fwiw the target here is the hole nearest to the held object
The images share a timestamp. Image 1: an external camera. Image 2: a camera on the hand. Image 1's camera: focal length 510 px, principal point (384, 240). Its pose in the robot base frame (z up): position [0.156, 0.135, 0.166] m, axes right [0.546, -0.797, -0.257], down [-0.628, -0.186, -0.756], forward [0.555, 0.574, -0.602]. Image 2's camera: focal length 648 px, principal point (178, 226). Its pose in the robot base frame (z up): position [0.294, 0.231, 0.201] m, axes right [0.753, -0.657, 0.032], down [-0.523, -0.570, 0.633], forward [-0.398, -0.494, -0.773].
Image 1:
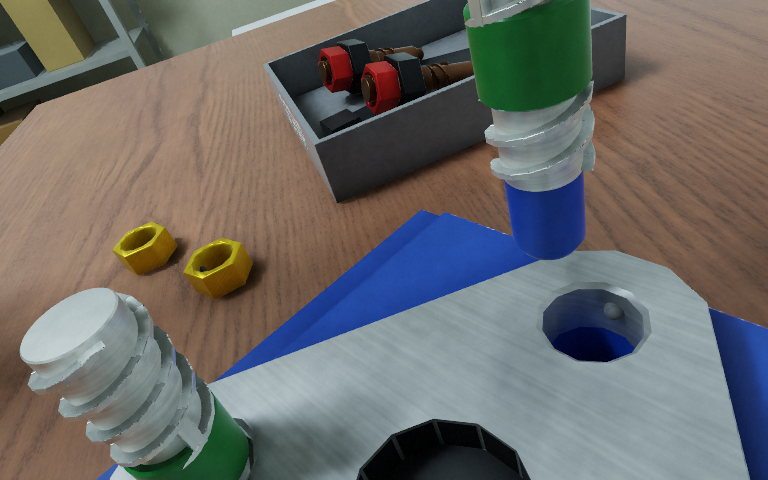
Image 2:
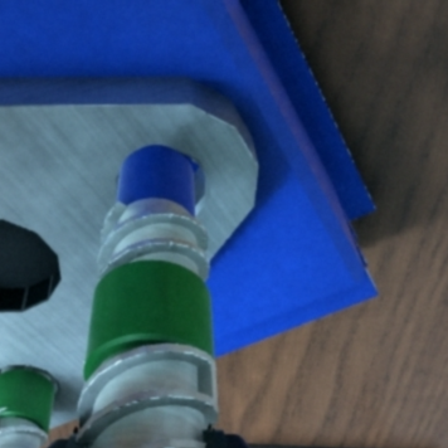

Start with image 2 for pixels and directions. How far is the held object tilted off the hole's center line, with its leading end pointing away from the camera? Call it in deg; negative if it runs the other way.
-1
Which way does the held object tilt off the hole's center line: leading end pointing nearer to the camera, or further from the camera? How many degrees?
Nearer, 1°
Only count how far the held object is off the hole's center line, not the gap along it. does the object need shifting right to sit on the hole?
yes
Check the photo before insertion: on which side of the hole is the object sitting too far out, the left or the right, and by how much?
The left, 1.4 mm
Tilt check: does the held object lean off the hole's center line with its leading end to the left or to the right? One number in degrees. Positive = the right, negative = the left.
1
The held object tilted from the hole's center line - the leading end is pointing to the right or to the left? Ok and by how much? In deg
Right, 1°
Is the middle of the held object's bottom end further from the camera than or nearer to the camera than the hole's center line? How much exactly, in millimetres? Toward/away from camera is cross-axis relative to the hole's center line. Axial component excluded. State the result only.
Nearer, 14.5 mm
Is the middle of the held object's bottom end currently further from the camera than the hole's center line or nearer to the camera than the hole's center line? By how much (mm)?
Nearer, 14.5 mm
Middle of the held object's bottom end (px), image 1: (549, 241)
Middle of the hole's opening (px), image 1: (591, 319)
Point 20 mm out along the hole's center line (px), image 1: (590, 252)
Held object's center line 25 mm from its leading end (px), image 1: (539, 148)
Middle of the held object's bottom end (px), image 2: (156, 169)
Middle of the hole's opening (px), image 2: (163, 188)
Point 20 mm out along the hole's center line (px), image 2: (164, 241)
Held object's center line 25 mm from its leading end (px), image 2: (154, 246)
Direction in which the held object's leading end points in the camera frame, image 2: [-0.01, -0.65, 0.76]
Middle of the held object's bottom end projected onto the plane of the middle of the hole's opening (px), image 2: (156, 137)
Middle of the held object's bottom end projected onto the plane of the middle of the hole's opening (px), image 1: (552, 281)
